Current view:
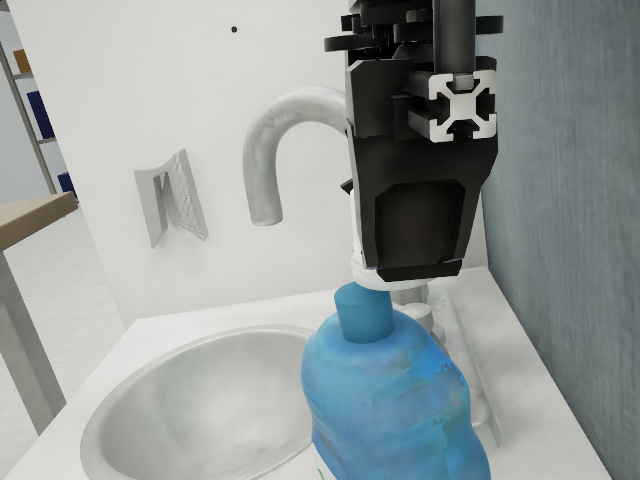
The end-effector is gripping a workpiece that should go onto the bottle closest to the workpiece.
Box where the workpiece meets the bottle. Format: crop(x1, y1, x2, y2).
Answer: crop(290, 160, 530, 400)
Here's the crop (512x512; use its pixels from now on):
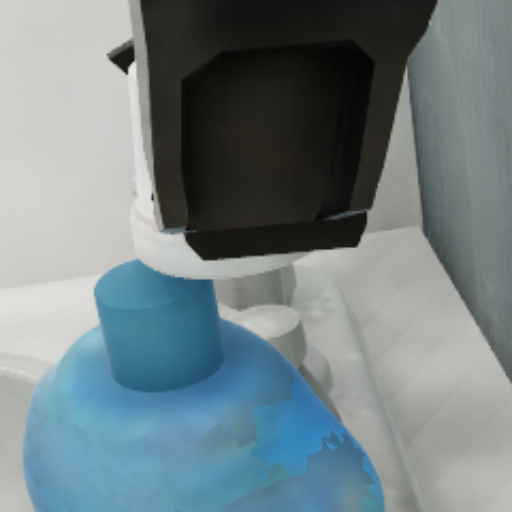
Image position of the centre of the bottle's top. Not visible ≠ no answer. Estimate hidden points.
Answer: x=151, y=277
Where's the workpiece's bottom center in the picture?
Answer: x=233, y=237
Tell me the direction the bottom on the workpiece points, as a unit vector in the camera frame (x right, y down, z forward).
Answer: [0.19, 0.93, 0.30]
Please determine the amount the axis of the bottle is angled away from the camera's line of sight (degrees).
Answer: 65.3°
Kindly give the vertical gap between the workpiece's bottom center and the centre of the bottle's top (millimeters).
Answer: 4 mm
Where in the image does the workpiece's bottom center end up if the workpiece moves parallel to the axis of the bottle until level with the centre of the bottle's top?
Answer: x=238, y=265
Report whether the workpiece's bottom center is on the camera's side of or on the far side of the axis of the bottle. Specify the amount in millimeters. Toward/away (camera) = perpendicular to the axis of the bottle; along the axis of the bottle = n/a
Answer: camera's side, 1 mm
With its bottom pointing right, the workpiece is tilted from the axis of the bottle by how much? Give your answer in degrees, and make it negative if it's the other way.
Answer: -0.6
